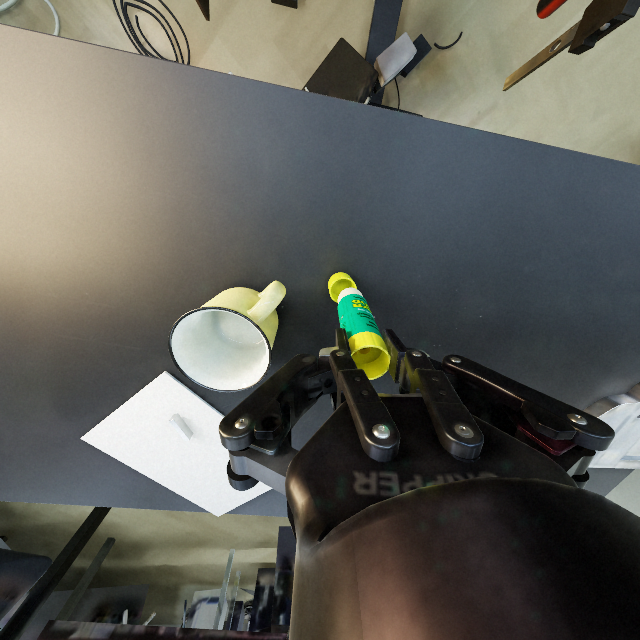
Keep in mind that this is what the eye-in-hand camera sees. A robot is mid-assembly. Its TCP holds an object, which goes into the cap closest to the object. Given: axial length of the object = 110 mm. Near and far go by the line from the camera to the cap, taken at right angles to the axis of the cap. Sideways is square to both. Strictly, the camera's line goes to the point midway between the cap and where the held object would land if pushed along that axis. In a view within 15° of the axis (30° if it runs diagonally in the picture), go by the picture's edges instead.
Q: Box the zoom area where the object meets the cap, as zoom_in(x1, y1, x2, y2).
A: zoom_in(300, 260, 400, 360)
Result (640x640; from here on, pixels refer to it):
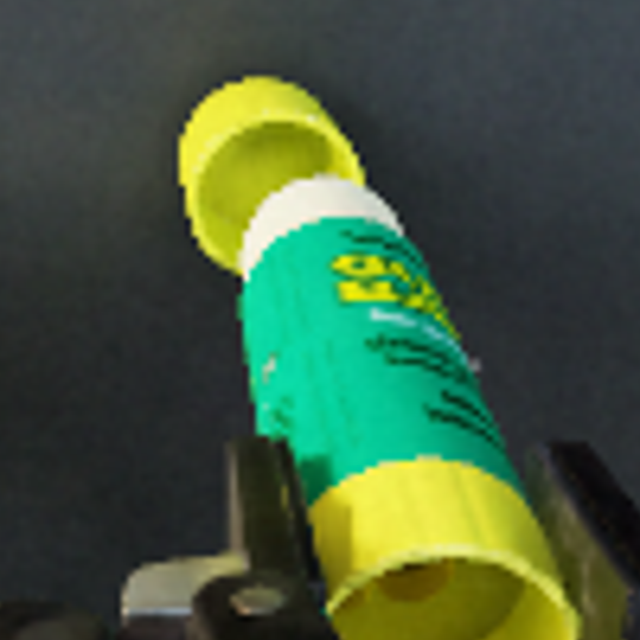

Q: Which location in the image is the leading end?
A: (318, 244)

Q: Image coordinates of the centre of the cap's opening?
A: (275, 198)

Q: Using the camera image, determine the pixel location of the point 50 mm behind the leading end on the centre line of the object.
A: (359, 385)

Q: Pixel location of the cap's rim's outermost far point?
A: (305, 265)

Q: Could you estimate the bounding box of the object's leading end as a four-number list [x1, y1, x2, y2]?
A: [246, 175, 391, 309]

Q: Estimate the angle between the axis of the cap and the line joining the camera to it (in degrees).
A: 18°

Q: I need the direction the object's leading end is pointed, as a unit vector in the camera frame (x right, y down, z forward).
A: [0.00, -0.48, 0.88]

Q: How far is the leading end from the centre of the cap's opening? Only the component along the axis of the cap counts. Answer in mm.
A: Can't tell exactly from this far: about 2 to 28 mm. A closer look would help.

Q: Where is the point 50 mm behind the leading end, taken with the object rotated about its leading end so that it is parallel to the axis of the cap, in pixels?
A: (372, 358)

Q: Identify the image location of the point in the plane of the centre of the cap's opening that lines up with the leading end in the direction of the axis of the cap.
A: (310, 225)

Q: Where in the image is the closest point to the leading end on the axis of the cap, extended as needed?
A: (283, 215)

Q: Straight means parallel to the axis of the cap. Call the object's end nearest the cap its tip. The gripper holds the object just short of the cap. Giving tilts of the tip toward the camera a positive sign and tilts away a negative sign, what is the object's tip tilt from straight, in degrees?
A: +4°

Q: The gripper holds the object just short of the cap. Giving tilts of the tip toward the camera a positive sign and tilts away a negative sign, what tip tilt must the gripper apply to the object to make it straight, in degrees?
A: -4°

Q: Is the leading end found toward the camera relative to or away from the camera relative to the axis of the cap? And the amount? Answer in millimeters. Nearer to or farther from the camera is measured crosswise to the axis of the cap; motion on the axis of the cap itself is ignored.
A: away, 7.3 mm
